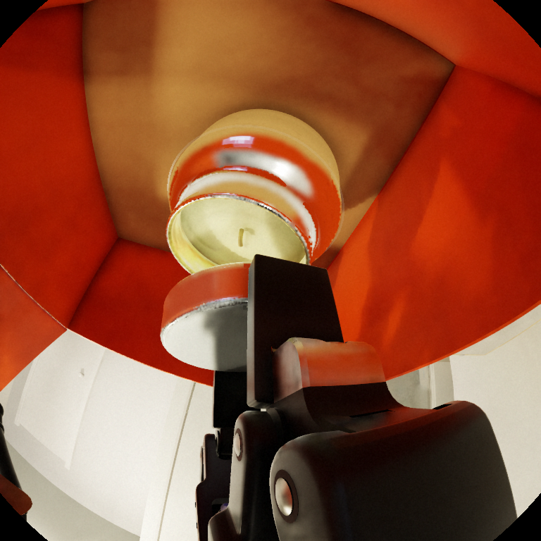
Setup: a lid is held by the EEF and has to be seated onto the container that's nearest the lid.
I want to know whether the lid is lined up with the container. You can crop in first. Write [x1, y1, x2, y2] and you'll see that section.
[100, 130, 390, 420]
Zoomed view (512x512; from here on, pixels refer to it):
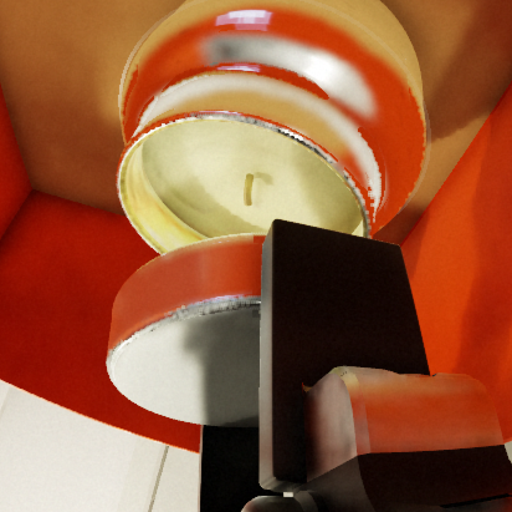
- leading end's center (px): (258, 328)
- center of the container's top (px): (237, 225)
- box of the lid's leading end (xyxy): [112, 230, 400, 383]
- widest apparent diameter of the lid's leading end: 288 px
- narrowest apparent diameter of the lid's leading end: 151 px

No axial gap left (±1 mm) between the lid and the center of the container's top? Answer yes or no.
no
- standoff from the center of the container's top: 16.8 mm
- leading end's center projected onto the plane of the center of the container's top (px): (274, 266)

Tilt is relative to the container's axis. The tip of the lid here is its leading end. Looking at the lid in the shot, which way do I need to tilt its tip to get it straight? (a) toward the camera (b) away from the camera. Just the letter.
a

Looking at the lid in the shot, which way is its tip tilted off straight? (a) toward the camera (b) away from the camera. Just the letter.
b

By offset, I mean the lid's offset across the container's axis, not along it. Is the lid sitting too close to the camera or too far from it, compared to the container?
Too far

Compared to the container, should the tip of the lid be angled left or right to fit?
Right.

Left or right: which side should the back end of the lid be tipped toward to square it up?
Left

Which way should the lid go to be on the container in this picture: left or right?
left

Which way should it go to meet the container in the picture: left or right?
Left
